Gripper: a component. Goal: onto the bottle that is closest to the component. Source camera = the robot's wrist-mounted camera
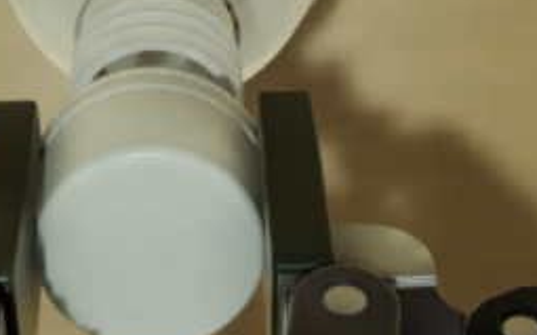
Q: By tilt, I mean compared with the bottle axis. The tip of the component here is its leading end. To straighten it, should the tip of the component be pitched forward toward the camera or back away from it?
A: The tip should be pitched forward toward the camera.
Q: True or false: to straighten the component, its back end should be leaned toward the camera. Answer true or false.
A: false
